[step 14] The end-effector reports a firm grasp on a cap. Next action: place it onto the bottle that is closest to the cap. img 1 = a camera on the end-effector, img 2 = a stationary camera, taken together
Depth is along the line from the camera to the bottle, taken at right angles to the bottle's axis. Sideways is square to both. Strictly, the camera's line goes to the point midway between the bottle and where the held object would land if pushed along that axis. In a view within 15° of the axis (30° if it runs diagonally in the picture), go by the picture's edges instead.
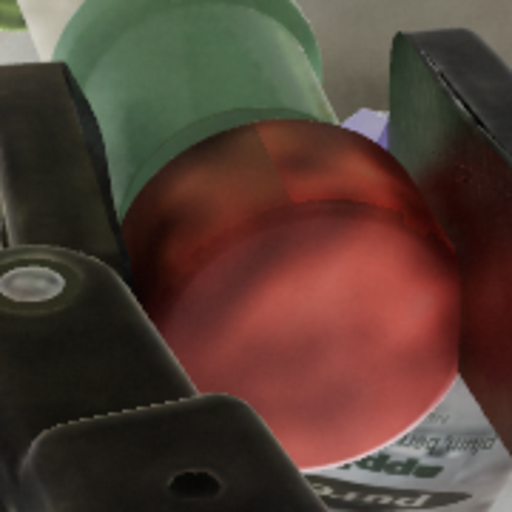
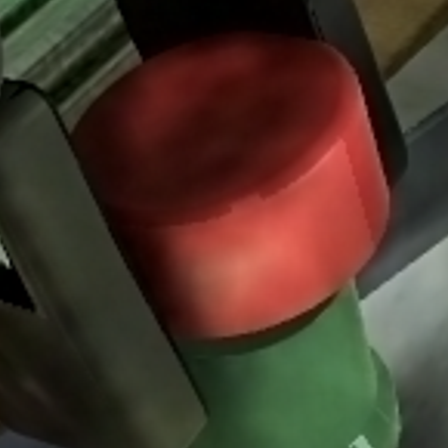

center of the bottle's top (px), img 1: (242, 212)
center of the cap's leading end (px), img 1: (269, 255)
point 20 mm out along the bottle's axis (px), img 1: (307, 364)
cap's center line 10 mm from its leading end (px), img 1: (300, 322)
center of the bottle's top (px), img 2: (232, 271)
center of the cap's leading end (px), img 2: (245, 233)
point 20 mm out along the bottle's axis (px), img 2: (184, 97)
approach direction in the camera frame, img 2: [0.22, 0.71, 0.67]
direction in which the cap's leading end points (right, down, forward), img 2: [0.29, 0.72, 0.63]
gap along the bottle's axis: 4 mm
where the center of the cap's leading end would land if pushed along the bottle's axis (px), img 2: (254, 267)
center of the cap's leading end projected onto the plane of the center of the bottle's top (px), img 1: (256, 225)

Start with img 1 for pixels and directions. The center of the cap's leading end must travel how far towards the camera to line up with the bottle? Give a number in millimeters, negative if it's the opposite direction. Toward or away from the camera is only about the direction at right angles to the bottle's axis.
2

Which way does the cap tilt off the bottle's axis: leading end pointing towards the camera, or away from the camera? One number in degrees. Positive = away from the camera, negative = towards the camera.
5

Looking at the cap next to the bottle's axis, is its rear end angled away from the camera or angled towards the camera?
towards
